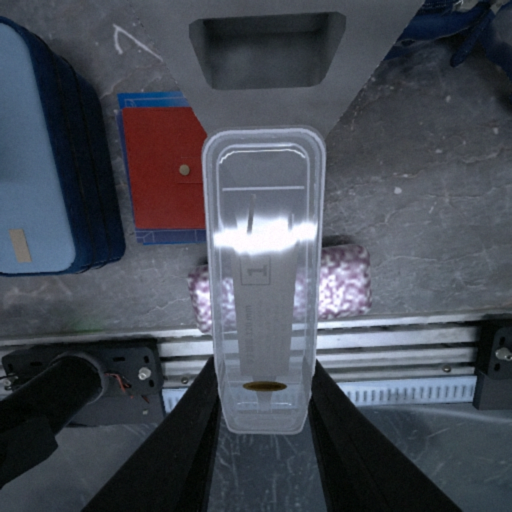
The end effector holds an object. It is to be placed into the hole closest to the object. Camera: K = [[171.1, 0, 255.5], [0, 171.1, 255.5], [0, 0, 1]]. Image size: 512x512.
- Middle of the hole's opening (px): (265, 59)
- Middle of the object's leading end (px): (262, 132)
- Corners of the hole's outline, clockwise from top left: (182, 19), (353, 10), (321, 86), (209, 90)
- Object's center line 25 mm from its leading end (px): (263, 226)
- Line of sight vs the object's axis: 77°
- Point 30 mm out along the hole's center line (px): (265, 187)
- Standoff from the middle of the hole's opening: 0.016 m
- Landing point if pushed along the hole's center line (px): (262, 59)

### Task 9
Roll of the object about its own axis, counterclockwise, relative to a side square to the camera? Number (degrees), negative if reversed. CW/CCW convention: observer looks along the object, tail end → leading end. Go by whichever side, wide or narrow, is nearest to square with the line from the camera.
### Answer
-1

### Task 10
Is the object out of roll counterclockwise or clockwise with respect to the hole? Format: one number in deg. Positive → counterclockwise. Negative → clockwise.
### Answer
0

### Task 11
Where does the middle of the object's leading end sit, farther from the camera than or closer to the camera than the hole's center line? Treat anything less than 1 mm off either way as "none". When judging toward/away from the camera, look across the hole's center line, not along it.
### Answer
none

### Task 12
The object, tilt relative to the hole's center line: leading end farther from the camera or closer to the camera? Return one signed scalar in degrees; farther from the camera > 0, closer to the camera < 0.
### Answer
-13

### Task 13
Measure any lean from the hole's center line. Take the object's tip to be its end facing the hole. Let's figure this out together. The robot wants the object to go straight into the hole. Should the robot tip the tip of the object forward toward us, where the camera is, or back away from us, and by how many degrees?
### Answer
Back away from us, 13 degrees.

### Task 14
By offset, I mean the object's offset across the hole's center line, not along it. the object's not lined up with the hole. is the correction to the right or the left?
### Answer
to the right

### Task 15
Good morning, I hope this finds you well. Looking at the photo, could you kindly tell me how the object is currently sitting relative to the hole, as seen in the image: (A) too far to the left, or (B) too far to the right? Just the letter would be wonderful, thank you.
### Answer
A

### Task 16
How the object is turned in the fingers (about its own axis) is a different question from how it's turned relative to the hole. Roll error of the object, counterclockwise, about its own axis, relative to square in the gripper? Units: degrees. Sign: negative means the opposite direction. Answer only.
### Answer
+1
